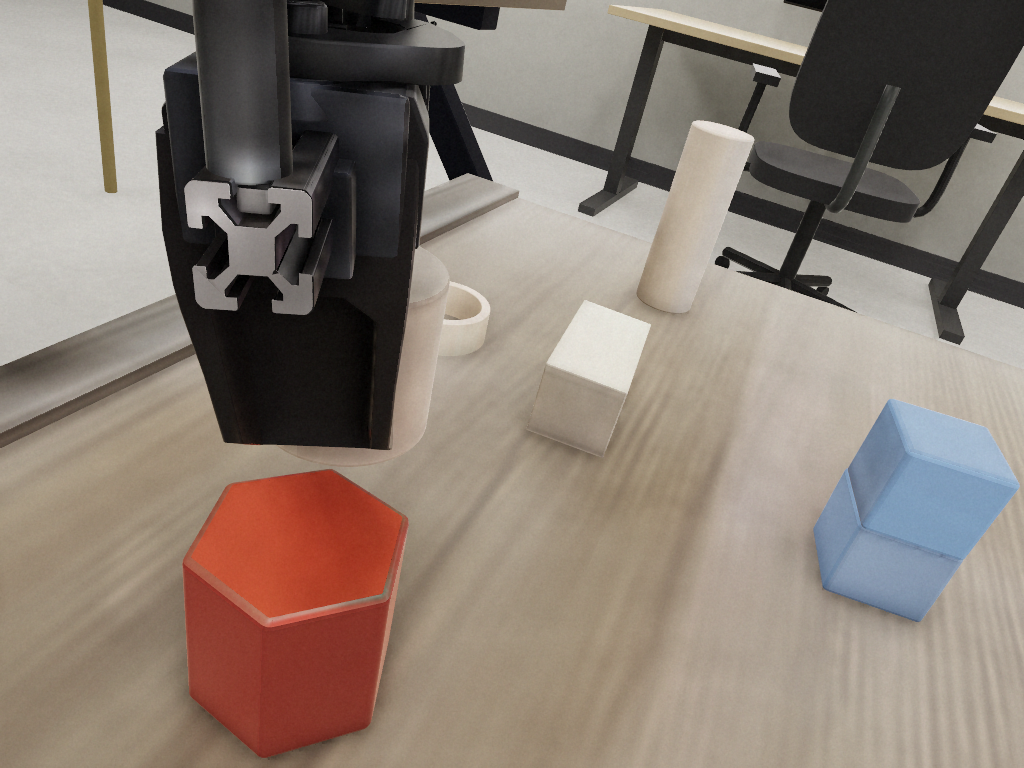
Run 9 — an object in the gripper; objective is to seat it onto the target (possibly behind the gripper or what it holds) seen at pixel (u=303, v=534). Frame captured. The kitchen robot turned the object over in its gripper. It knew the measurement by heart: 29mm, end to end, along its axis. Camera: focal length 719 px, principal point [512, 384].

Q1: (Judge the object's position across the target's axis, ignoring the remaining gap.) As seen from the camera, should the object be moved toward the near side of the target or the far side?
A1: near
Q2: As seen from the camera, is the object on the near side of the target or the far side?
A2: far
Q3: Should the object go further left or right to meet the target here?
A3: left
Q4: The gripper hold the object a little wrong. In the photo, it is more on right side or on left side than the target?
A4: Right side
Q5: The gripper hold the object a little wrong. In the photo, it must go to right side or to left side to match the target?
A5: Left side
